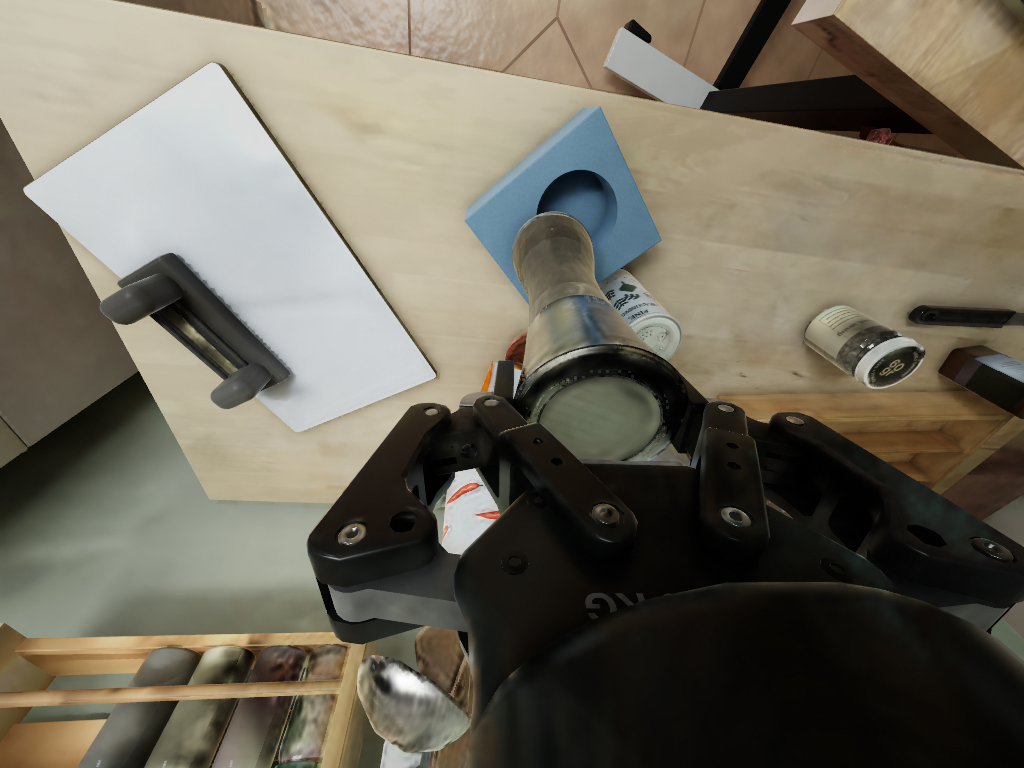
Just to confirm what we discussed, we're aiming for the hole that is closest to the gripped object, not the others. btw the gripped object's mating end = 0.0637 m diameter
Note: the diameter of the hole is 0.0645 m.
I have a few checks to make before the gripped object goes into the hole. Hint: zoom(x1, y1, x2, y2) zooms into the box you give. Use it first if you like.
zoom(360, 30, 790, 460)
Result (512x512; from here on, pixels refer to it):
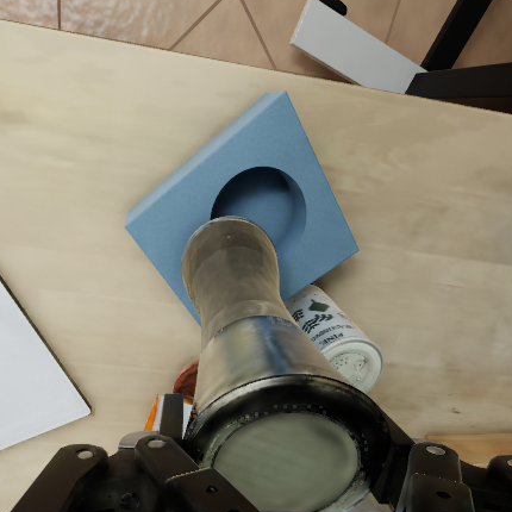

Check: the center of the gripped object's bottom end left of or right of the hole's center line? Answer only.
Left

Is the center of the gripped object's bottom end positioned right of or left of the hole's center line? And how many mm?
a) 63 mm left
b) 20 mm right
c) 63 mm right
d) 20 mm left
d

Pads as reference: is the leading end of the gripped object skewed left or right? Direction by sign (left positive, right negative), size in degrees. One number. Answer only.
0

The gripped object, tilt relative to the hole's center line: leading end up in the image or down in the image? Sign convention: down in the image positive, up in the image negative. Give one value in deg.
-1

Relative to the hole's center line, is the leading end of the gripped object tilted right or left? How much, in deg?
4° right

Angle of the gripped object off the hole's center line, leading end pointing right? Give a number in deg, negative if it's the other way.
4

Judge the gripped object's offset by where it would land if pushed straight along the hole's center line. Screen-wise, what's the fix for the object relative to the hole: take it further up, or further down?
Take it further up on the screen.

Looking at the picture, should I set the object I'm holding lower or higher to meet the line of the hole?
higher

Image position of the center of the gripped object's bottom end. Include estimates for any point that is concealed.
(228, 268)

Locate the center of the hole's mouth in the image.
(258, 222)

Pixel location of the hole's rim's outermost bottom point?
(253, 272)

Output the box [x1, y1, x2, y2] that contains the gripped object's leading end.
[180, 216, 276, 313]

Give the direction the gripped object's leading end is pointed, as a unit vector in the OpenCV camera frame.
[0.01, -0.60, 0.80]

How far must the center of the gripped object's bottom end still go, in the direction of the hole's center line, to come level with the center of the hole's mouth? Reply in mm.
Unclear at this size: roughly 11 to 44 mm. A closer look would help.

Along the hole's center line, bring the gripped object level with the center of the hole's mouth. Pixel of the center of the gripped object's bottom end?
(225, 261)
